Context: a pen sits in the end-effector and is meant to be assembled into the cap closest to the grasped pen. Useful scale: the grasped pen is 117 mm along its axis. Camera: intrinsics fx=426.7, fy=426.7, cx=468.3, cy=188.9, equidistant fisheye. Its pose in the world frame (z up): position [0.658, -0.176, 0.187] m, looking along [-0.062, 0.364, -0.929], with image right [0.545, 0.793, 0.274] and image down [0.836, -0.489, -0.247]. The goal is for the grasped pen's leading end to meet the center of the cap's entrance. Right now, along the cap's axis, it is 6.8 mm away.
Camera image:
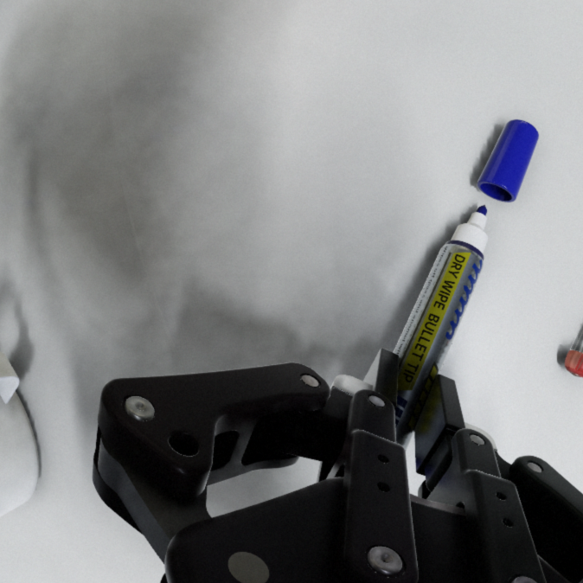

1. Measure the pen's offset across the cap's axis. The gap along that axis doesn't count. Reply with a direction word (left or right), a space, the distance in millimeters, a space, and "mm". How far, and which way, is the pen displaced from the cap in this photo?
left 2 mm
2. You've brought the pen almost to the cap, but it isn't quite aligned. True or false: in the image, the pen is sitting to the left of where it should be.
True
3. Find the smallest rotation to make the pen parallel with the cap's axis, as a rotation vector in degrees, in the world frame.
[10, 6, 2]
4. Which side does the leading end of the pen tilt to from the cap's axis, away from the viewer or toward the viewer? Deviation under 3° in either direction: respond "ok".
away
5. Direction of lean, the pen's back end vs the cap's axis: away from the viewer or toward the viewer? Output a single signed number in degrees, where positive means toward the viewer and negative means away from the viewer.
12
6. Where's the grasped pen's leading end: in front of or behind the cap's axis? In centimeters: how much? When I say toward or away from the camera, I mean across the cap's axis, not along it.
behind, 0.2 cm
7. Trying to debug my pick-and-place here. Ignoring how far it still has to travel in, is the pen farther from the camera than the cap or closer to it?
Farther
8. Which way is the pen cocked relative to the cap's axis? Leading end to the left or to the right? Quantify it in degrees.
left, 1°
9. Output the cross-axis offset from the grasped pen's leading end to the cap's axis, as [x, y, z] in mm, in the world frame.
[1.7, 1.0, 2.4]
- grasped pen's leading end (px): [484, 204]
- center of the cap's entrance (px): [496, 192]
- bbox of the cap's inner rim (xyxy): [480, 183, 511, 200]
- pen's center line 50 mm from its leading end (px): [442, 303]
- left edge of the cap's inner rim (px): [480, 185]
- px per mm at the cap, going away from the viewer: 0.8
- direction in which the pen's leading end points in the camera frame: [0.36, -0.77, 0.53]
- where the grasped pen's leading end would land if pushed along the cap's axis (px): [490, 191]
